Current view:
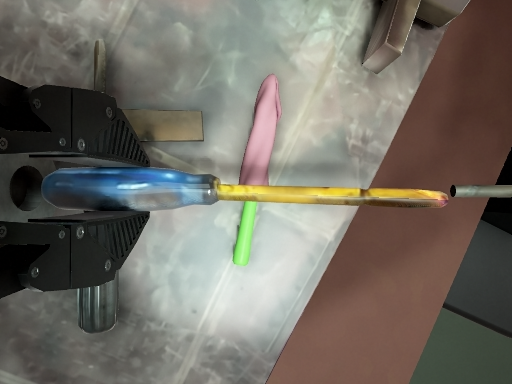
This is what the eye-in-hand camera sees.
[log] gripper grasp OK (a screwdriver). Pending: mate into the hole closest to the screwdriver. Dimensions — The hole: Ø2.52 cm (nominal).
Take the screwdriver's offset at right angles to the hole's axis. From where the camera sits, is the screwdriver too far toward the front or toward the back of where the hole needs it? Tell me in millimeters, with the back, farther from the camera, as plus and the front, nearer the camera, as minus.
+4.3 mm
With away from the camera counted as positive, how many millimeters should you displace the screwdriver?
-4.3 mm
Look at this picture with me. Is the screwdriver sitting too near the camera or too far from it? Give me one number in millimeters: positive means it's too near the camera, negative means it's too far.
-4.3 mm
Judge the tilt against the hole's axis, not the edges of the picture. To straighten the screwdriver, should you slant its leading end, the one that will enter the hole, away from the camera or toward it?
away
